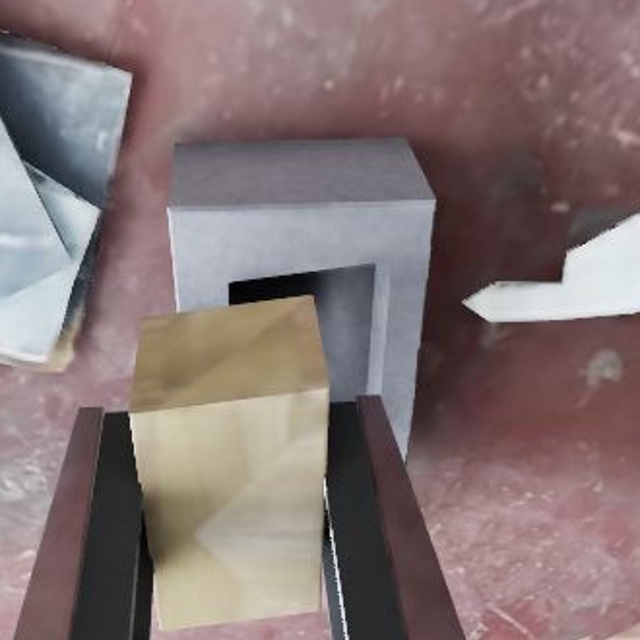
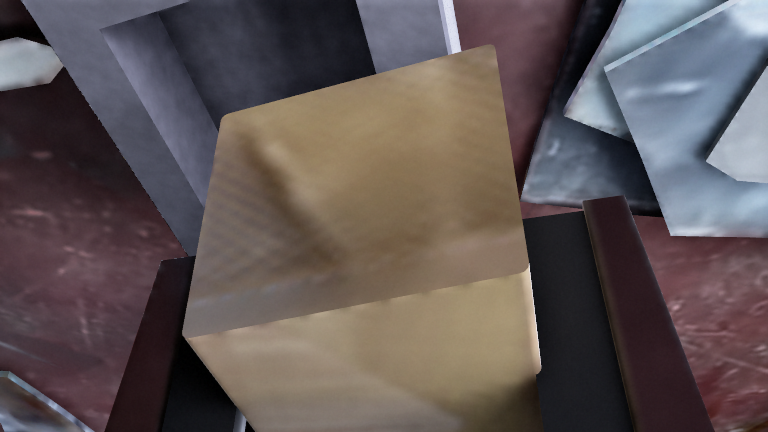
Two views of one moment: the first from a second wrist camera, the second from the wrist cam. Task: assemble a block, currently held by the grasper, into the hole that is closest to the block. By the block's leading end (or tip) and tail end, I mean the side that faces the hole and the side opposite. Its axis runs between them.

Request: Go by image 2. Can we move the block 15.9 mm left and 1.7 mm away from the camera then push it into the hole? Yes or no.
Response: Yes. It's already straight, so go ahead.
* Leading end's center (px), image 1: (232, 420)
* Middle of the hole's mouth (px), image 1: (307, 382)
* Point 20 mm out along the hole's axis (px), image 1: (316, 442)
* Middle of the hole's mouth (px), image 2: (282, 146)
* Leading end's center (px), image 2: (398, 229)
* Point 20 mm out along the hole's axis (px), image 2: (270, 259)
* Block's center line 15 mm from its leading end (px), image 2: (401, 329)
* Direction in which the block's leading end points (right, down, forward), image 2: [-0.01, -0.76, 0.65]
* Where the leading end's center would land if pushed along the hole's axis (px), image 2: (396, 143)
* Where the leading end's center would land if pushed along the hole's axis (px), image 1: (231, 374)
